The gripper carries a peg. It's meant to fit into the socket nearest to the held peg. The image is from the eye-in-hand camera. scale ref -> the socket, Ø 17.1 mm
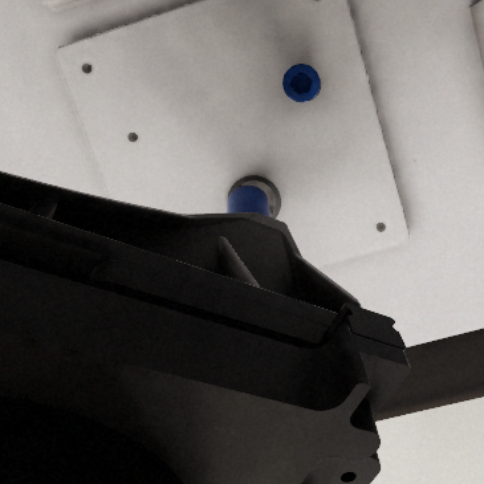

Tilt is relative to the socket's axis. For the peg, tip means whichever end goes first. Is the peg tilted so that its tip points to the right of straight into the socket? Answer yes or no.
no
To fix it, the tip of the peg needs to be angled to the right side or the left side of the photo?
It needs to be angled to the right side.
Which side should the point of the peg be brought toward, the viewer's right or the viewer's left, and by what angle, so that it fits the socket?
The viewer's right, 9°
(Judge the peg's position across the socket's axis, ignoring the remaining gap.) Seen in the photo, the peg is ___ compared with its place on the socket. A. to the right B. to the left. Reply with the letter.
B
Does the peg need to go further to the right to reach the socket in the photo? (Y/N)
Y
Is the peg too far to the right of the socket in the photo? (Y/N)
N
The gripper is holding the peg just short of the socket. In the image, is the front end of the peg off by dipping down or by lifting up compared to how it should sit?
up
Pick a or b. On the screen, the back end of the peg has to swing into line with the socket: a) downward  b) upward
b
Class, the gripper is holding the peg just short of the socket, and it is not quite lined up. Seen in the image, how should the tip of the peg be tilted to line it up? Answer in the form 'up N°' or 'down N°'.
down 15°
